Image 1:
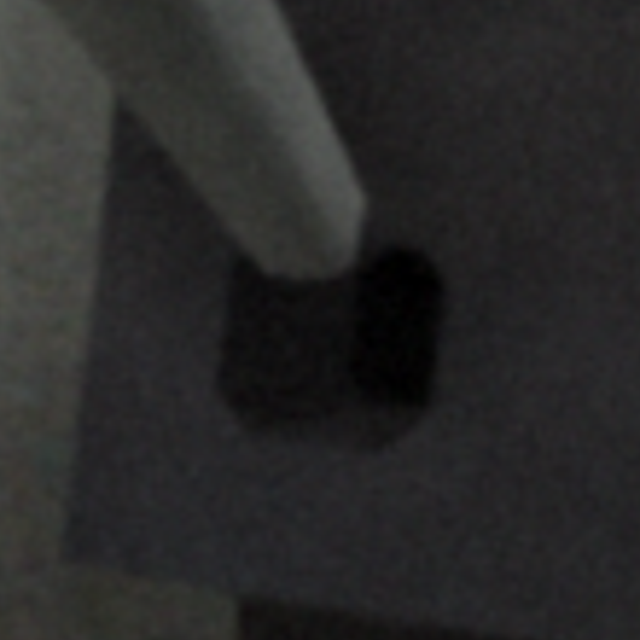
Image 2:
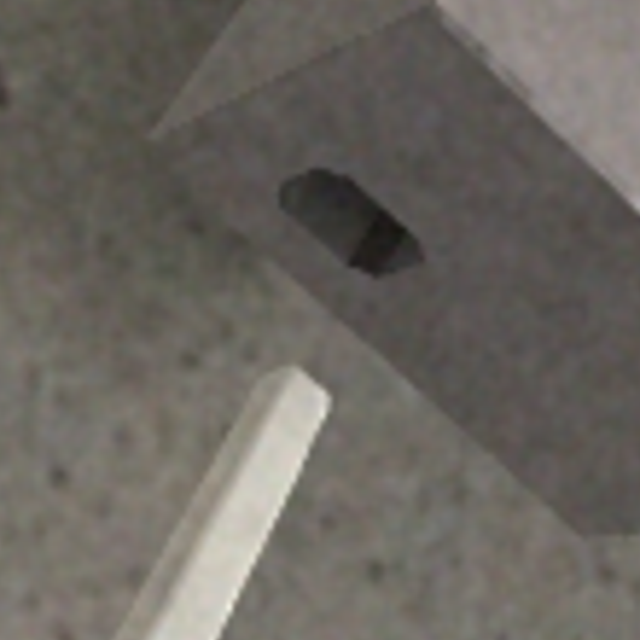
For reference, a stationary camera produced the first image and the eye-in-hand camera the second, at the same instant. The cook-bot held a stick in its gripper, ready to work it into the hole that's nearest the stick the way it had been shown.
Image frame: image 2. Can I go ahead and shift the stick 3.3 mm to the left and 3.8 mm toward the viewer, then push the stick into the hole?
No. That move goes the wrong way. Tilt the stick's rear end 4 degrees to the left and 16 degrees away from the viewer, pivoting on its leading end. Shift the stick 3.3 mm to the left and 3.8 mm away from the viewer. Then push it straight in.
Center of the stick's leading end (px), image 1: (310, 231)
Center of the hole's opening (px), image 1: (328, 335)
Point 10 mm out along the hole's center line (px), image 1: (280, 337)
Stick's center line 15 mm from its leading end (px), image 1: (221, 87)
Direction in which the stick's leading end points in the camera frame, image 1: [0.42, 0.32, 0.85]
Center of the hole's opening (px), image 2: (348, 223)
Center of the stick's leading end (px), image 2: (299, 383)
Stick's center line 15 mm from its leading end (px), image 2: (218, 540)
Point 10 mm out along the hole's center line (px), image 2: (281, 326)
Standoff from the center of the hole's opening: 14.7 mm
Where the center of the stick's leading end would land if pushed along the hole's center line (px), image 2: (399, 228)
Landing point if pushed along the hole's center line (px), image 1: (375, 245)

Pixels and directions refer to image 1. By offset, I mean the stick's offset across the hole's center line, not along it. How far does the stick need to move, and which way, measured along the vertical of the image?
4.4 mm toward the bottom

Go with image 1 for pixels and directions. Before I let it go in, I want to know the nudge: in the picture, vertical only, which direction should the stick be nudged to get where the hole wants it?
Down
